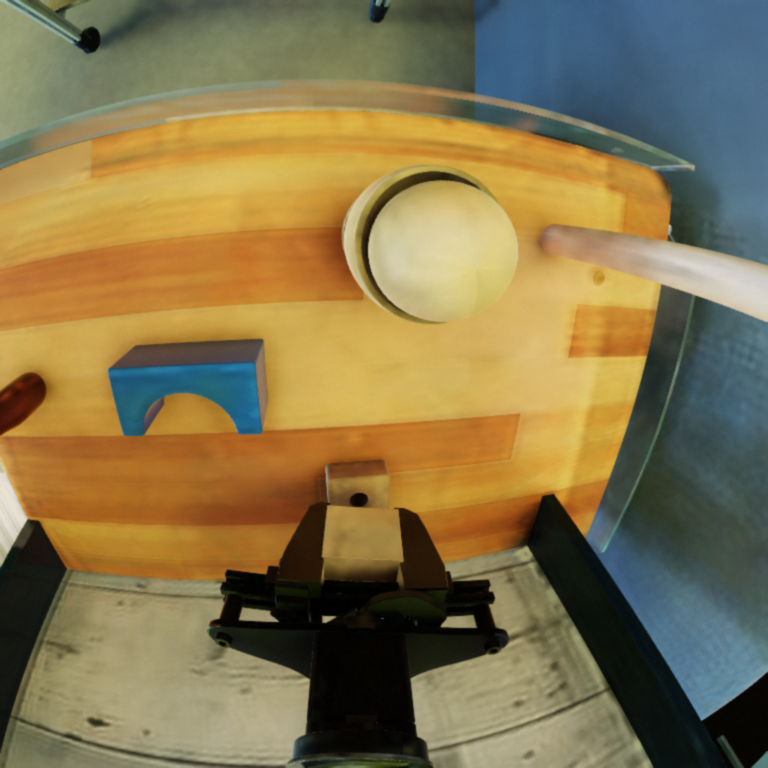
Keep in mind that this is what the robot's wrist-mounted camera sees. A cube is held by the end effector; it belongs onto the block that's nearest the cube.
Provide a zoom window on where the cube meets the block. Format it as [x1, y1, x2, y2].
[250, 390, 460, 600]
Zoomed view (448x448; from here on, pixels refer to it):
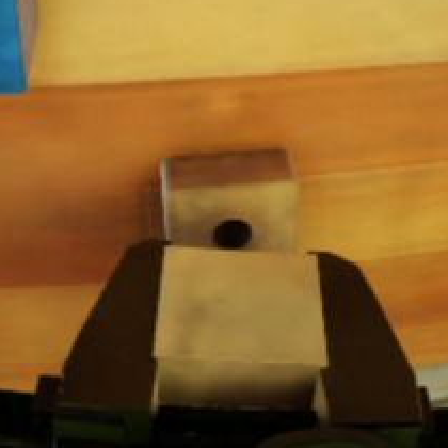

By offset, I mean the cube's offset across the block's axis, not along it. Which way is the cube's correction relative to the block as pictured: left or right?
Right

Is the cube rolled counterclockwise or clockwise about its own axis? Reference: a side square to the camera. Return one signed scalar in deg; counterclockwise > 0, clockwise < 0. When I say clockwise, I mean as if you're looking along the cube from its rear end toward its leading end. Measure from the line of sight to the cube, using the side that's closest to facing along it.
-3.3

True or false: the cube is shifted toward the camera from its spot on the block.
True

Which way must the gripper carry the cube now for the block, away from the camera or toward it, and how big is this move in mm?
Away from the camera, 3.0 mm.

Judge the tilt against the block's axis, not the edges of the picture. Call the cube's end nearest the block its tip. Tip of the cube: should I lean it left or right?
Left.

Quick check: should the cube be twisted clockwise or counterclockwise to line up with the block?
counterclockwise
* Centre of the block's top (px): (233, 237)
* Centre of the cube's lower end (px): (236, 301)
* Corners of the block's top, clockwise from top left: (163, 192), (300, 181), (297, 277), (170, 289)
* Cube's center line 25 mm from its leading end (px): (235, 395)
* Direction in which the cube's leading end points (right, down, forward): [-0.04, -0.41, 0.91]
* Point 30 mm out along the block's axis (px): (253, 332)
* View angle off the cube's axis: 45.3°
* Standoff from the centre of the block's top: 23.2 mm
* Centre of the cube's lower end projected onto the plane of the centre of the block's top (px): (222, 229)
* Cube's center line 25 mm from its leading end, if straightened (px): (254, 394)
